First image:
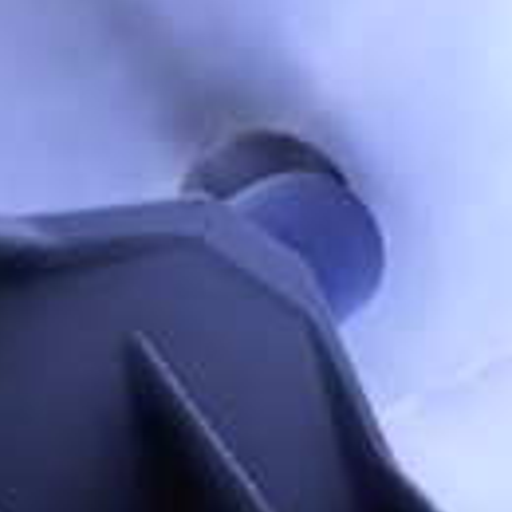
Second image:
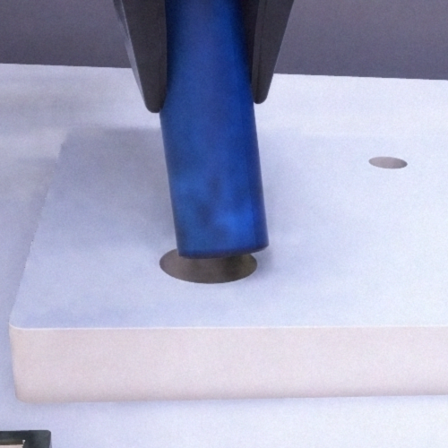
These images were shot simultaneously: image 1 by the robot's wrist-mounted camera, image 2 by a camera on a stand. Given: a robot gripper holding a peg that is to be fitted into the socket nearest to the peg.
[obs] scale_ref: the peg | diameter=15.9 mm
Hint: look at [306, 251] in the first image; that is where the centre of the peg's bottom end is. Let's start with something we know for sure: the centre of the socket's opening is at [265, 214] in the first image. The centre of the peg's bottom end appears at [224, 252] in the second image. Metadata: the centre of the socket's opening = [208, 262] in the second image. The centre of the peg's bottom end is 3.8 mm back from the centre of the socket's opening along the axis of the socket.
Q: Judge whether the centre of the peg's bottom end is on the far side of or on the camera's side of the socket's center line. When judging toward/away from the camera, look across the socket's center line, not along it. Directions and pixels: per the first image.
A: Far side

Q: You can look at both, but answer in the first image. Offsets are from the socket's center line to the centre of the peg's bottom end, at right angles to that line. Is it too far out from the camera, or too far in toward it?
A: Too far out from the camera, 1.3 mm.

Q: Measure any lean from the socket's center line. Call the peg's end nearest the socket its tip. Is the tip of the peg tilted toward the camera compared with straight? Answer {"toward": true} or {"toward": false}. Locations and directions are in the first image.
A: {"toward": false}

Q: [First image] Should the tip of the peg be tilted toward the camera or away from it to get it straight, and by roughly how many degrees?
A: Toward the camera, 8°
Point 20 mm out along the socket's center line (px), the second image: [209, 154]
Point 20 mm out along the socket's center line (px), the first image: [243, 305]
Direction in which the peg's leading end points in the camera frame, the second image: [0.09, 0.97, 0.22]
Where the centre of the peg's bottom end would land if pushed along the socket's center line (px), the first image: [308, 235]
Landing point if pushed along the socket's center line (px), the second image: [223, 271]

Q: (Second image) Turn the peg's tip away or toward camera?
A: away

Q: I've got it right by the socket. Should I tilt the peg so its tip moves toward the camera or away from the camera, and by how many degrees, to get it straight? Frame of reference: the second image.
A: Tip away from the camera, 17°
